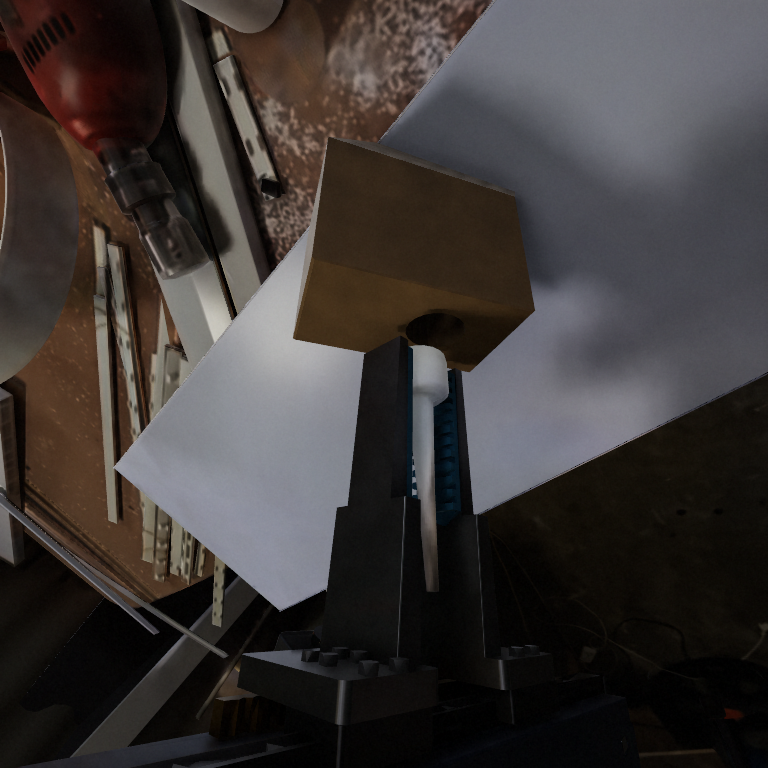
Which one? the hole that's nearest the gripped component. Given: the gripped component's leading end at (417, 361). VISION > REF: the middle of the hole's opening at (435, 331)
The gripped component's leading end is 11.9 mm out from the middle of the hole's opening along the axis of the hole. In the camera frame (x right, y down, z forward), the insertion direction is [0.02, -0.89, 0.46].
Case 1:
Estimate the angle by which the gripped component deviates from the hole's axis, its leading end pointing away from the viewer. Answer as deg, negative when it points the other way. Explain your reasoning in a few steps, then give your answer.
If it were straight, the gripped component would be seen about 59° from end-on
It's seen about 57° from end-on
Its rear end leans 59 - 57 = 2° toward the viewer, so its leading end points away from the viewer
Final answer: 2
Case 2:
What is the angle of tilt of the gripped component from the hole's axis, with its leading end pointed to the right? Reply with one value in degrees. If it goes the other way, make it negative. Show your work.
Leading end at (417, 361)
50 mm back along its center line: (427, 510)
If it were straight, that would be at (419, 511)
The difference has a component of 7.6 px to the right
At about 3.53 px/mm, that's 7.6 / 3.53 = 2.2 mm
Its rear end leans asin(2.2 / 50) = 3° that way, so its leading end points to the left
Final answer: -3
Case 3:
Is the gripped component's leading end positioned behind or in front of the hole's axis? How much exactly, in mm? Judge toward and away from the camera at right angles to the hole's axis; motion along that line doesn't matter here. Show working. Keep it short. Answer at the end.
Leading end at (417, 361), hole at (435, 331)
Gap along the axis ≈ 11.9 mm
Pushed straight in, it lands at (416, 332)
Its miss has a component of 0.5 px away from the viewer
Scale that way ≈ 1.61 px/mm
Offset = 0.5 / 1.61 = 0.3 mm
Final answer: 0.3 mm behind
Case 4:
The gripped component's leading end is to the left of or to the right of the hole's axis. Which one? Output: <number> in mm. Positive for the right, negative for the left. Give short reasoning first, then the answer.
Leading end at (417, 361), hole at (435, 331)
Gap along the axis ≈ 11.9 mm
Pushed straight in, it lands at (416, 332)
Its miss has a component of 18.4 px to the left
Scale that way ≈ 2.84 px/mm
Offset = 18.4 / 2.84 = 6.5 mm
Final answer: -6.5
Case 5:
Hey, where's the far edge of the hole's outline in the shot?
(435, 347)
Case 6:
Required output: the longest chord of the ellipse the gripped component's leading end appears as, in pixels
56
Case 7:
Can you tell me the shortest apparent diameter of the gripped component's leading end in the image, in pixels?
30
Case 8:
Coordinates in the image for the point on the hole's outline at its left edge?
(405, 332)
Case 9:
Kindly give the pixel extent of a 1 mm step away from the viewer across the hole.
1.6
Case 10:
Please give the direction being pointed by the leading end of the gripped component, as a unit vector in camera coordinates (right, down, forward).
[-0.02, -0.87, 0.50]
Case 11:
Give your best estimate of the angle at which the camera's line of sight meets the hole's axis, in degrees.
55
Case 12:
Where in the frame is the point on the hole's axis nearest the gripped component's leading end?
(436, 360)
